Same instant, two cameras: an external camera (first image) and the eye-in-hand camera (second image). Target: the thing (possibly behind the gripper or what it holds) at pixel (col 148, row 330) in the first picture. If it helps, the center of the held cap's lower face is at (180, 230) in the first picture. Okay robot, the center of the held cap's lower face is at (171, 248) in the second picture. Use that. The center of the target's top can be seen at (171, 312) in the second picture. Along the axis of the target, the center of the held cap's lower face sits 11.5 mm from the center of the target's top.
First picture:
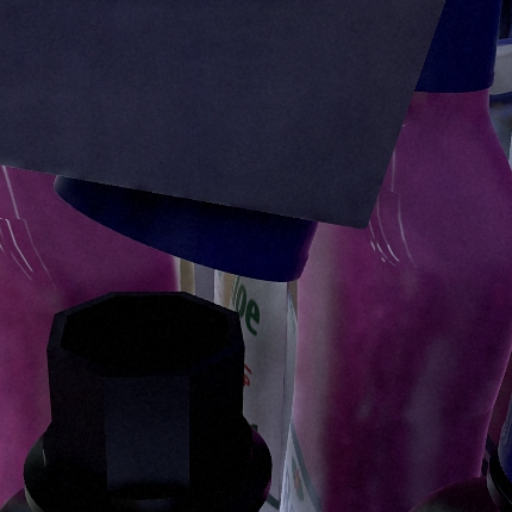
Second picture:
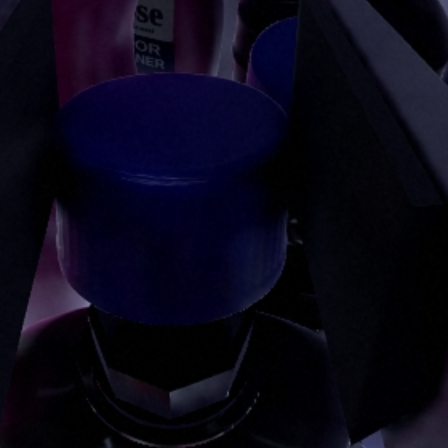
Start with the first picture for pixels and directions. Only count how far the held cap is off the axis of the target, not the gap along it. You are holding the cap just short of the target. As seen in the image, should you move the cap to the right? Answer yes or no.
No
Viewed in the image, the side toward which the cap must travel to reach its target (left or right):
Left
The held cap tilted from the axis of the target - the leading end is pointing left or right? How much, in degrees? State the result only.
Left, 19 degrees
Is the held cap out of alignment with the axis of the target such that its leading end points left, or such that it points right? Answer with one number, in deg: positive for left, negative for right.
+19
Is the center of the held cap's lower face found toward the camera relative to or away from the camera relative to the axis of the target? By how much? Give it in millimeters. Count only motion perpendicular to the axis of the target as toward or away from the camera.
Away, 1.5 mm
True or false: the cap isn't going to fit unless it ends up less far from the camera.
True
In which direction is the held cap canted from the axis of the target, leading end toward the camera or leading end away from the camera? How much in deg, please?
Toward, 9 degrees
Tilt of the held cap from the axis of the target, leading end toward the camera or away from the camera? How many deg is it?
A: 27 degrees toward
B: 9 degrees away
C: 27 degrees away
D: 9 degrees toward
D
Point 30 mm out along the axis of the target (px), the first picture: (144, 58)
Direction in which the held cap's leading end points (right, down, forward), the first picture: [-0.36, 0.90, 0.26]
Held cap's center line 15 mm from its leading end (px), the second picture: (171, 145)
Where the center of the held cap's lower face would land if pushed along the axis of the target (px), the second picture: (171, 288)
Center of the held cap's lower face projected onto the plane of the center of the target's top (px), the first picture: (180, 324)
